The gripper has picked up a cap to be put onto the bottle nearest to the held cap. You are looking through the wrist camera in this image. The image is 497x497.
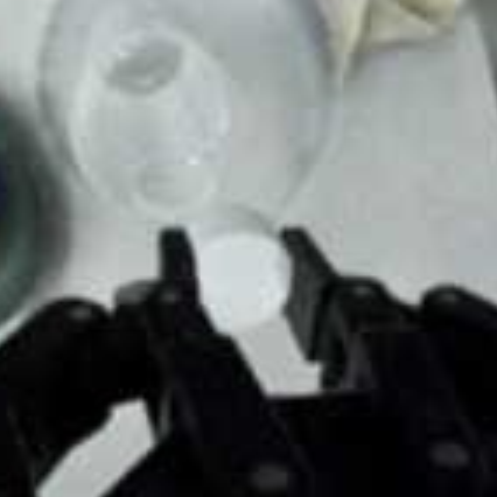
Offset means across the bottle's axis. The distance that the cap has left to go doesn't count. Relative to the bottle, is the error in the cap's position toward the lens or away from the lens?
Away from the lens

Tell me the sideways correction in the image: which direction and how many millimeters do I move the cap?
Left, 10 mm
